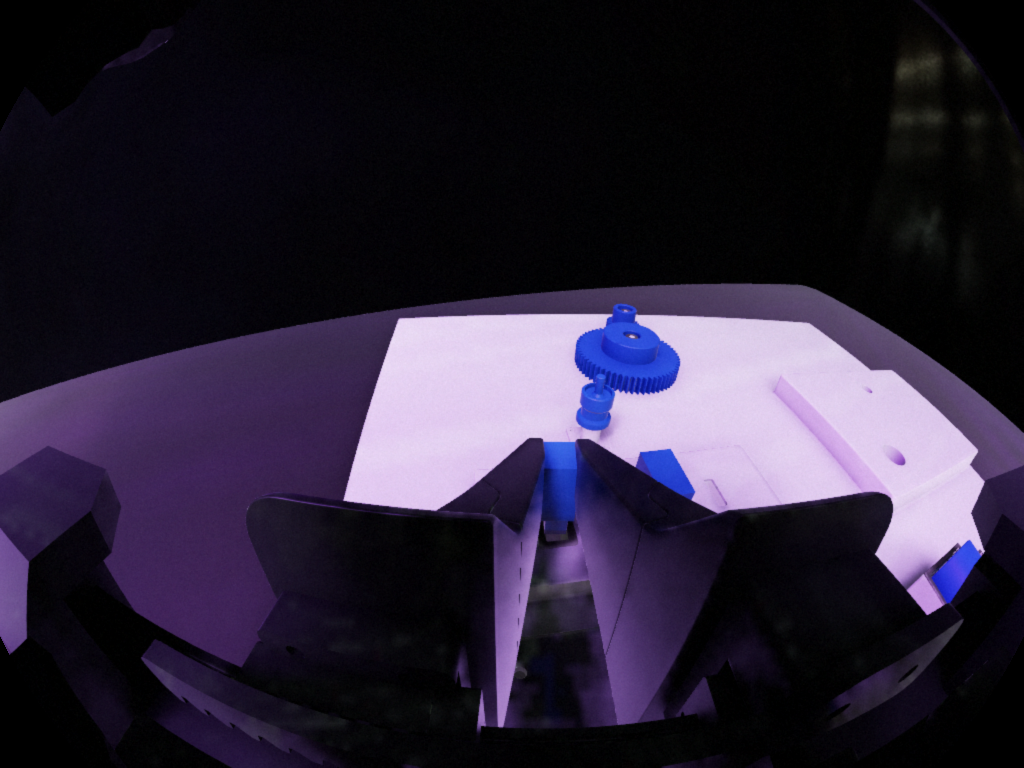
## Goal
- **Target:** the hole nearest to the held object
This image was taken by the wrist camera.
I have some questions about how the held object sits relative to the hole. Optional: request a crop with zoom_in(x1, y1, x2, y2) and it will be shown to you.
zoom_in(500, 440, 680, 620)
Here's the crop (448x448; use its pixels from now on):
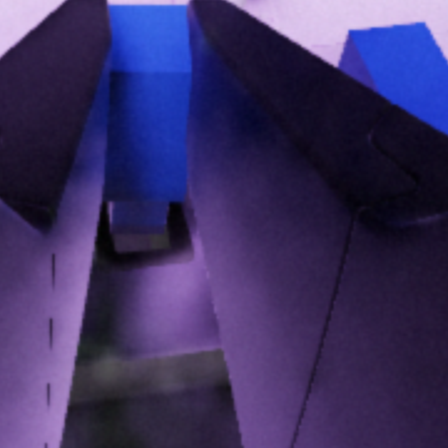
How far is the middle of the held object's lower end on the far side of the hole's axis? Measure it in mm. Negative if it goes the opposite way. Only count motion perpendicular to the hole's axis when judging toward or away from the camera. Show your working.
Leading end at [134, 173], hole at [131, 191]
Gap along the axis ≈ 6.3 mm
Pushed straight in, it lands at [129, 203]
Its miss has a component of 11.7 px nearer to the camera
Scale that way ≈ 5.92 px/mm
Offset = 11.7 / 5.92 = 2.0 mm
Final answer: -2.0
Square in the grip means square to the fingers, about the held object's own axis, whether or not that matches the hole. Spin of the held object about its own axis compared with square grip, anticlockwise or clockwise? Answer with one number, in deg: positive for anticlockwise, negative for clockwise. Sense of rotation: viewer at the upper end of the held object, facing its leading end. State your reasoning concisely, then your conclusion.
Across its leading end, its midline runs from [108, 173] to [159, 173]
Square in the fingers, that would run from [108, 172] to [160, 173]
So it's rolled about 1° anticlockwise
Final answer: 1
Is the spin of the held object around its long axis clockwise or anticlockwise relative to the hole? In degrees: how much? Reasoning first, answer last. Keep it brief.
Across its leading end, its midline runs from [108, 173] to [159, 173]
Matched to the hole, that would run from [108, 176] to [159, 170]
So it's rolled about 8° clockwise
Final answer: 8 deg clockwise
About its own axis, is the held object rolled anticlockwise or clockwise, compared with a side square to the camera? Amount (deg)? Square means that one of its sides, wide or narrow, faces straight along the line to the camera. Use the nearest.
8 deg anticlockwise
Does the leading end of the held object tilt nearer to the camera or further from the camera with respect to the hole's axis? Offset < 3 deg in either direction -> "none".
further
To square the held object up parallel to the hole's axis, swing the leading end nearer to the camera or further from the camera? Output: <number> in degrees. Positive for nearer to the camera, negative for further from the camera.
5
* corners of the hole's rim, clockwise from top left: [91, 139], [145, 134], [173, 247], [115, 254]
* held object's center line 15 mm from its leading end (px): [143, 100]
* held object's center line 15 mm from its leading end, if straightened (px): [147, 92]
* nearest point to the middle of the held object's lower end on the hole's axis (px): [136, 161]
